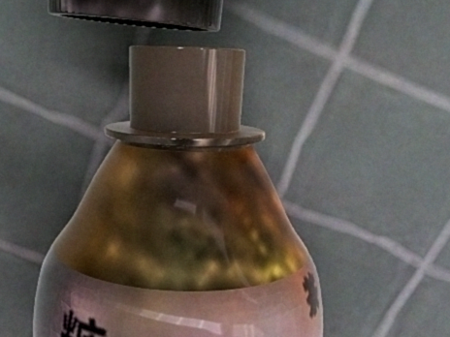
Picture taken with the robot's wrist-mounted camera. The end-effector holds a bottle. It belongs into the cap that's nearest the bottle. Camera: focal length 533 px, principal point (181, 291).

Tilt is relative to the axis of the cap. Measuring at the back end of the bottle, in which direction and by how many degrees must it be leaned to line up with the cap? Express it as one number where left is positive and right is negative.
+3°
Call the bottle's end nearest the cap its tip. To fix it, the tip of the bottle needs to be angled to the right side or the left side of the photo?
It needs to be angled to the right side.
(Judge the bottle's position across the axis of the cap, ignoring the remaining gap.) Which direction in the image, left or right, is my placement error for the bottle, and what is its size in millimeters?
Right, 10 mm
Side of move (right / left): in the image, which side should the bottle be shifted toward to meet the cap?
Left
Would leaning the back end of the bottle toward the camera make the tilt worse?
Yes
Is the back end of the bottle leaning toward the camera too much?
Yes
